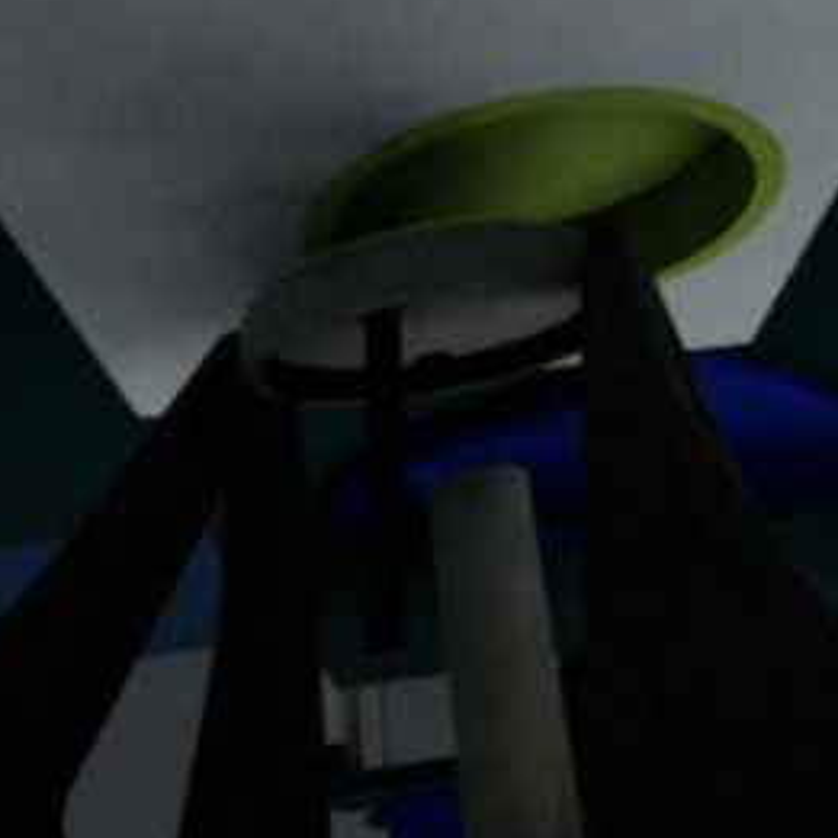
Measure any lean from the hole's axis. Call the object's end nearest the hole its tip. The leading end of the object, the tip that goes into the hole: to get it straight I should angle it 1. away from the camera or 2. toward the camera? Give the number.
1

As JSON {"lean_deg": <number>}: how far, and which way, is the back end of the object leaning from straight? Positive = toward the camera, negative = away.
{"lean_deg": -7}

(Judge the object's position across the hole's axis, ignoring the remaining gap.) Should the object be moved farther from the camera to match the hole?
No

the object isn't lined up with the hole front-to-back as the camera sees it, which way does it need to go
forward, toward the camera

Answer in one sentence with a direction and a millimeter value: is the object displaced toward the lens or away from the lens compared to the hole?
It is displaced 3 mm away from the lens.

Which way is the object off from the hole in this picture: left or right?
left

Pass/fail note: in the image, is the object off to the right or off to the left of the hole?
Off to the left

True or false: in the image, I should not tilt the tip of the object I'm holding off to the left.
True
